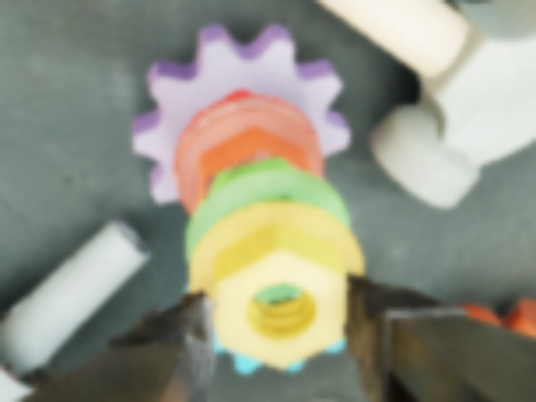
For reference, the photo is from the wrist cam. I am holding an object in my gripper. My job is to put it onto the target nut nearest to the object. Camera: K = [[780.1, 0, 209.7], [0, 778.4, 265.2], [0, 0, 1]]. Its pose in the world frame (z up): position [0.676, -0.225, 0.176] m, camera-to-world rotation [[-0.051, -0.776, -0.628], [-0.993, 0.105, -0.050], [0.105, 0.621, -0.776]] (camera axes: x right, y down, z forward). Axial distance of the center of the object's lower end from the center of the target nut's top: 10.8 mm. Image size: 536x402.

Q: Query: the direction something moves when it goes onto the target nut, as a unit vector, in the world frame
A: [0.00, 0.00, -1.00]
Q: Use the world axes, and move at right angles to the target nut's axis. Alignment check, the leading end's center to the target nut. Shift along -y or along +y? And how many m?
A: 0.0003 m -y
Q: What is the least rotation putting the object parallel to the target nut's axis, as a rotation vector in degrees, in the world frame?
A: [5, -7, 0]
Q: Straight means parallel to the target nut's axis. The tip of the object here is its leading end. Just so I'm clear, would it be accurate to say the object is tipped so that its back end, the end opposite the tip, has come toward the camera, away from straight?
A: Yes
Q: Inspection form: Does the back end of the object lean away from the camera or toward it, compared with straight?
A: The back end leans 8° toward the camera.
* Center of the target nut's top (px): (268, 242)
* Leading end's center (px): (275, 276)
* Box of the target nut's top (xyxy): [186, 171, 350, 304]
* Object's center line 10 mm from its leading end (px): (280, 305)
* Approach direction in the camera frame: [-0.10, -0.62, 0.78]
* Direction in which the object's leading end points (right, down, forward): [-0.01, -0.53, 0.85]
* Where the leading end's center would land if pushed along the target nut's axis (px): (267, 243)
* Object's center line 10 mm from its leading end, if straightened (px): (284, 309)
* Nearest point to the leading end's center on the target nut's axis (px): (277, 274)
